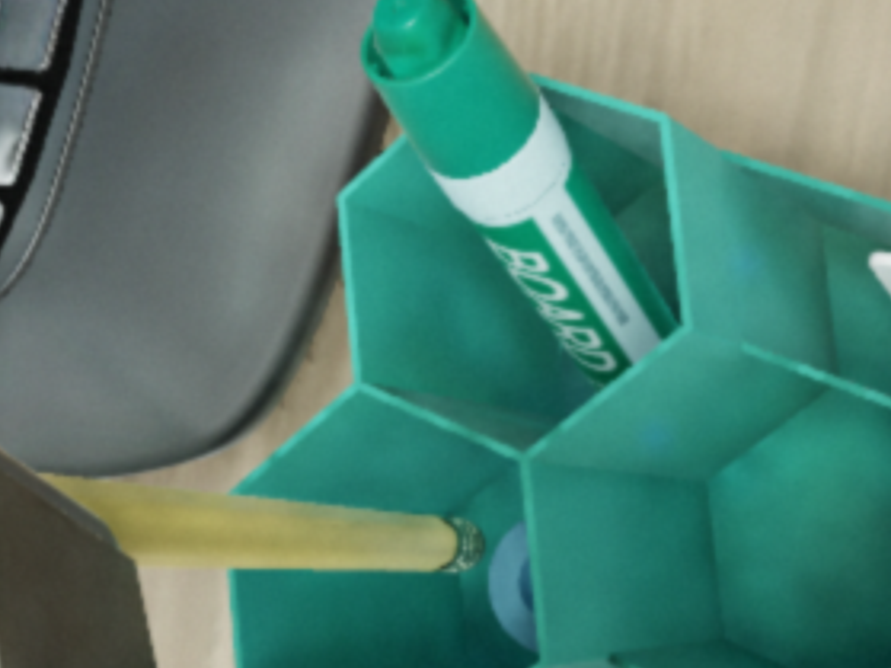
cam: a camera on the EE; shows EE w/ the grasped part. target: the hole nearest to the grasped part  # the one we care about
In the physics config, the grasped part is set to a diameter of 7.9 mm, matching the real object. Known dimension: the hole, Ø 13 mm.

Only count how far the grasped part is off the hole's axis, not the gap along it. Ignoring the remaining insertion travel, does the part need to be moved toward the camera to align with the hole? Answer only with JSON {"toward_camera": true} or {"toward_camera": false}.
{"toward_camera": false}
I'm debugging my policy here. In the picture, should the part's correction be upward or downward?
Downward
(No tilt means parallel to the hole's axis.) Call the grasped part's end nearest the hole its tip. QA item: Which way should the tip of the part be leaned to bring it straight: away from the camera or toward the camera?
The tip should be leaned 9° toward the camera.
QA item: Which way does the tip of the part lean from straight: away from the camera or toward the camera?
The tip leans 9° away from the camera.
